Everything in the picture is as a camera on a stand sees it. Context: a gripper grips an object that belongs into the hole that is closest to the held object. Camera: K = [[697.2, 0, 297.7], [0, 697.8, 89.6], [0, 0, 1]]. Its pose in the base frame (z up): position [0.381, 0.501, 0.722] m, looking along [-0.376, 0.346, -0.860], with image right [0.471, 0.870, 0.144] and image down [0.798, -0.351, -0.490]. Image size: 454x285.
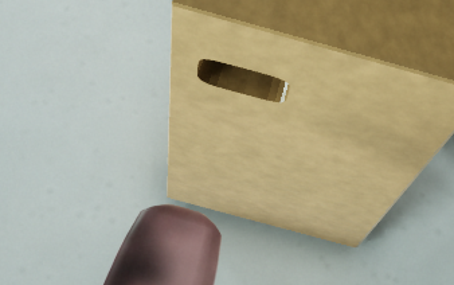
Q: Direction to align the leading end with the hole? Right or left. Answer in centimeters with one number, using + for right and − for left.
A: 0.4
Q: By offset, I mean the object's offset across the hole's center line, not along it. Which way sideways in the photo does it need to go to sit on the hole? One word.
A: right
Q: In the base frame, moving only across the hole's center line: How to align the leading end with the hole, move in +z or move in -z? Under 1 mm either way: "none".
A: -z
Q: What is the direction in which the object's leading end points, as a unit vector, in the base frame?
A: [-0.76, 0.65, -0.01]
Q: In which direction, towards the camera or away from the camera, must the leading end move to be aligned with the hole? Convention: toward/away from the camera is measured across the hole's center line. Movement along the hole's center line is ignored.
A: Away
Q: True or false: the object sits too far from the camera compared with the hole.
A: False
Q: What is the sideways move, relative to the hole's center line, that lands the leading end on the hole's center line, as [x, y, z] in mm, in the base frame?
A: [2.1, 2.4, -5.4]
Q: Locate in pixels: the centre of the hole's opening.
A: (243, 81)
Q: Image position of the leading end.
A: (184, 212)
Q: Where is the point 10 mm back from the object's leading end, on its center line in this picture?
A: (168, 263)
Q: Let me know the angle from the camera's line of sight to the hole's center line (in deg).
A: 60 degrees
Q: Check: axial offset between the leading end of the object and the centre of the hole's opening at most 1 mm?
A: No
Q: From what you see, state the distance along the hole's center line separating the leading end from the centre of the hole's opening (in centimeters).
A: 3.4 cm
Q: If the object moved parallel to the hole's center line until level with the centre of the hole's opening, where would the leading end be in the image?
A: (230, 65)
